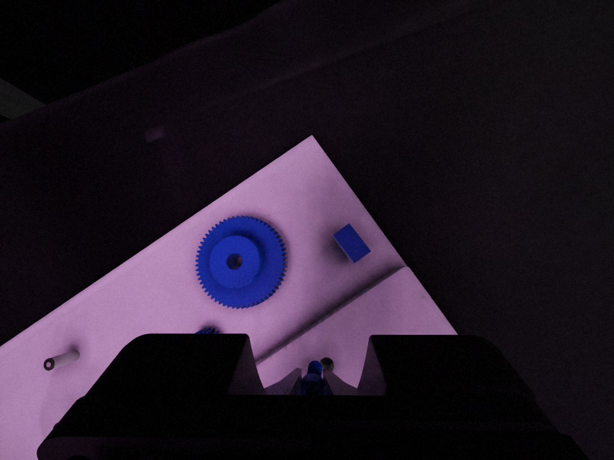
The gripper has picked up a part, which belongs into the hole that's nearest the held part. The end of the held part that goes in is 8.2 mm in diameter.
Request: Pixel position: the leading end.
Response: (315, 367)
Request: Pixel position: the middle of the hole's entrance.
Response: (326, 365)
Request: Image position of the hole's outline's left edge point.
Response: (319, 364)
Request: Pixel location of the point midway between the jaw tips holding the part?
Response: (311, 375)
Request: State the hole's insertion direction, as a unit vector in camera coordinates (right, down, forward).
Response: [0.10, 0.13, 0.99]
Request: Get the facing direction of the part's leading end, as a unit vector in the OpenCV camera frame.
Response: [0.10, 0.03, 0.99]
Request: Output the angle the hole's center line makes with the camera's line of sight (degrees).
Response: 19°
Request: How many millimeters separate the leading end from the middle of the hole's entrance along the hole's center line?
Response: 6.9 mm
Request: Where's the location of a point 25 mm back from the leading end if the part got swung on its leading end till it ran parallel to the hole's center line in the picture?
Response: (311, 385)
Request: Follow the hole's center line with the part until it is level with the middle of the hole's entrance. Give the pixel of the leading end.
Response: (316, 363)
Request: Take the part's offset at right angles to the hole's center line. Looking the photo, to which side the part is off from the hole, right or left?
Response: Left
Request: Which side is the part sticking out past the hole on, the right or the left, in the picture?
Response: left
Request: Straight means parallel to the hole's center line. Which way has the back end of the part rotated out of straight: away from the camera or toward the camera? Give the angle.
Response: Away from the camera, 6°
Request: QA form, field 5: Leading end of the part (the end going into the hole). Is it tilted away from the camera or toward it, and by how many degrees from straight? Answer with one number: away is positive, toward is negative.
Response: -6°
